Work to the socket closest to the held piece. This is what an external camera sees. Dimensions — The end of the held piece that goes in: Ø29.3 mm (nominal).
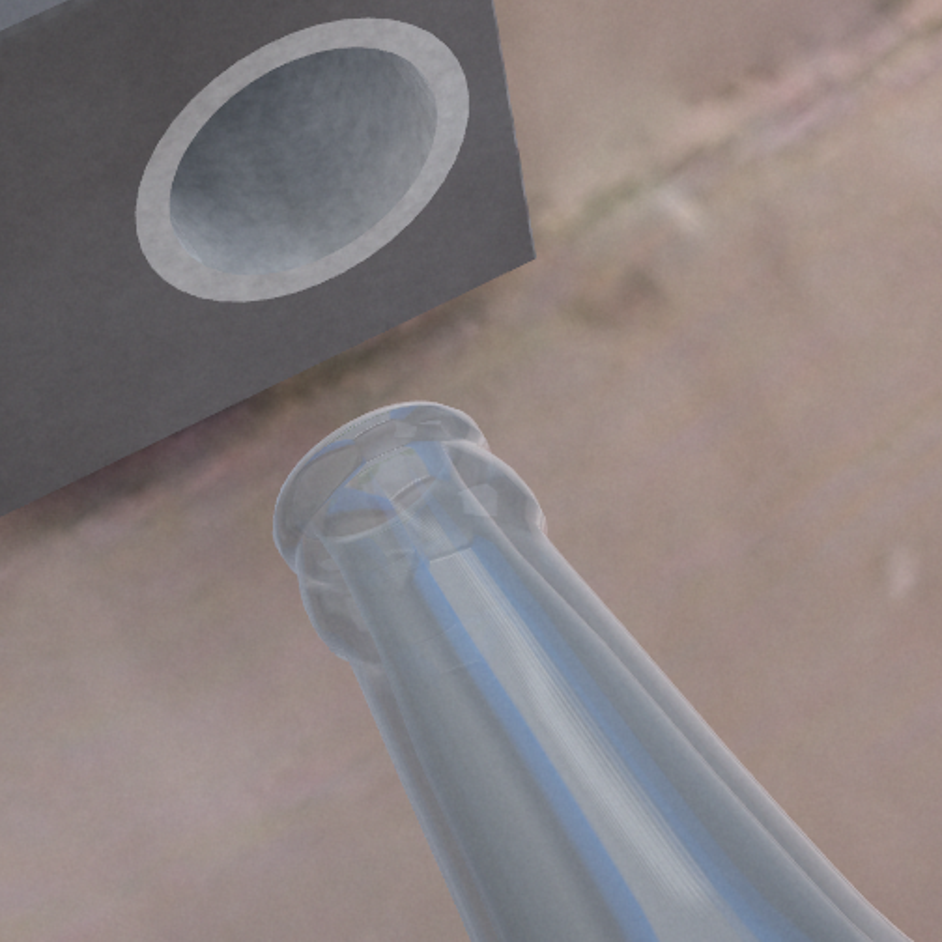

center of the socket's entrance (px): (304, 163)
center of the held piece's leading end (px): (370, 475)
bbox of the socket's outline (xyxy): [169, 47, 437, 275]
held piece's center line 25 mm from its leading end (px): (469, 634)
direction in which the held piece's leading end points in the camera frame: [-0.47, -0.70, 0.54]
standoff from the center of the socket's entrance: 34.7 mm
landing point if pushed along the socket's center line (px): (242, 278)
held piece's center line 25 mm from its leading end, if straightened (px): (469, 628)
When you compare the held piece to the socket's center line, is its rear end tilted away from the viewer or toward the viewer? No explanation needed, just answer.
away
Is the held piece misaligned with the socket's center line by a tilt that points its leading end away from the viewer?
no
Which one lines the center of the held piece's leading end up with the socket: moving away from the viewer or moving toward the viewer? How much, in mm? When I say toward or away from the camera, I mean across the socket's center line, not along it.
toward, 11.7 mm
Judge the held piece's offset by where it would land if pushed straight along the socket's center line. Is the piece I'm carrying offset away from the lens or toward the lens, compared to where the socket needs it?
It's offset away from the lens.
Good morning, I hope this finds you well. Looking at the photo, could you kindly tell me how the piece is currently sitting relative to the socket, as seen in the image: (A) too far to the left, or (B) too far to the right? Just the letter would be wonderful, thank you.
A
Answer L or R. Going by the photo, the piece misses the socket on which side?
L
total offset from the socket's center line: 18.1 mm
